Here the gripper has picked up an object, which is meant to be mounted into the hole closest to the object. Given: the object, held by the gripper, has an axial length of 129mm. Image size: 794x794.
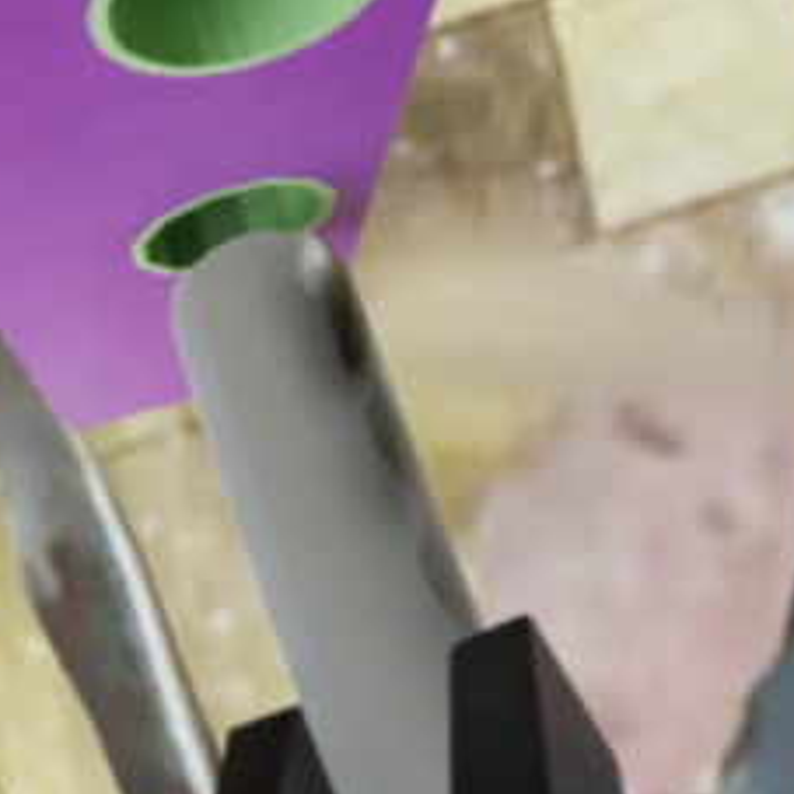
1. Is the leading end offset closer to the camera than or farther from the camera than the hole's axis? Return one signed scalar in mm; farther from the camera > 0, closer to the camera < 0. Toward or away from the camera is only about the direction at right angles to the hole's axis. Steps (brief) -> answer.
Leading end at (243, 246), hole at (235, 229)
Gap along the axis ≈ 2.3 mm
Pushed straight in, it lands at (237, 226)
Its miss has a component of 1.4 px closer to the camera
Scale that way ≈ 3.2 px/mm
Offset = 1.4 / 3.2 = 0.4 mm
Answer: -0.4
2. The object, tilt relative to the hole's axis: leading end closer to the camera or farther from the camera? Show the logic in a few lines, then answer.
If it were straight, the object would be seen about 71° from end-on
It's seen about 68° from end-on
Its back end leans 71 - 68 = 3° closer to the camera, so its leading end points farther from the camera
Answer: Farther
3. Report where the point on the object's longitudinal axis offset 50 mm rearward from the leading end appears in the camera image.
(403, 701)
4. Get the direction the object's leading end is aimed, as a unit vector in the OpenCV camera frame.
[-0.36, -0.89, 0.28]
